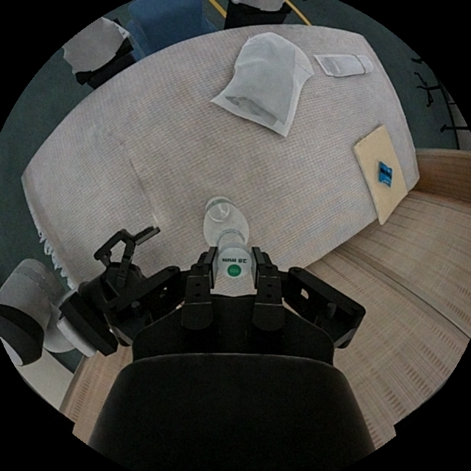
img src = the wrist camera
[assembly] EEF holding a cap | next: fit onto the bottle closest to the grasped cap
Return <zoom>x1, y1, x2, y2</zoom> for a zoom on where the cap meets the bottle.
<zoom>190, 200, 290, 300</zoom>
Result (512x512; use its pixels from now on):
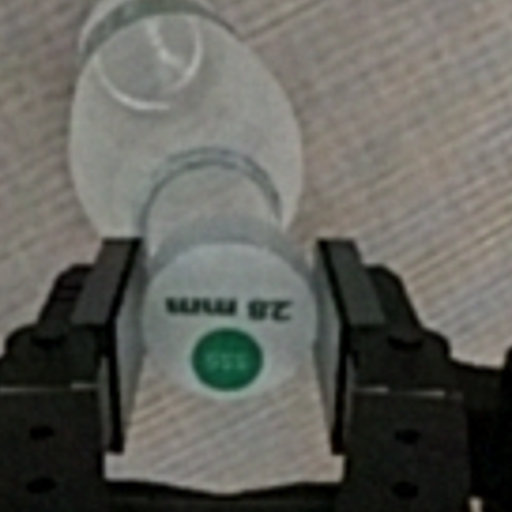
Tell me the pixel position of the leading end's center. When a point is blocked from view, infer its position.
(228, 292)
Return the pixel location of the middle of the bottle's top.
(217, 249)
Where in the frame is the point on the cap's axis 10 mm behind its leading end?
(228, 315)
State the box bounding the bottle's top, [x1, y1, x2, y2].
[151, 185, 282, 309]
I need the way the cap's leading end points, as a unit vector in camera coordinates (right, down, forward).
[0.00, -0.28, 0.96]
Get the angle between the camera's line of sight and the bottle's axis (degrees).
22
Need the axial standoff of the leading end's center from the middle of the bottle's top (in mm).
15.8
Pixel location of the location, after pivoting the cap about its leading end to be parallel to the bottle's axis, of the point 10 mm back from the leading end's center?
(237, 315)
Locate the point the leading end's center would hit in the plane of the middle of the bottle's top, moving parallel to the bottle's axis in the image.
(217, 260)
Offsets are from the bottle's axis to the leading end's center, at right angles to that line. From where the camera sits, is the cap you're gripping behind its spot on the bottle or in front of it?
Behind
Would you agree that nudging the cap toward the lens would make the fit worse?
No
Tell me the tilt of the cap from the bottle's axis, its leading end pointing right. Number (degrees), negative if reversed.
8
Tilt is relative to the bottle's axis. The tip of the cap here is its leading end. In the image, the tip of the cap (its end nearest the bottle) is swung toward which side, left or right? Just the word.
right
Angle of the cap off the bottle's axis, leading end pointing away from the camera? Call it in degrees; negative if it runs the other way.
3
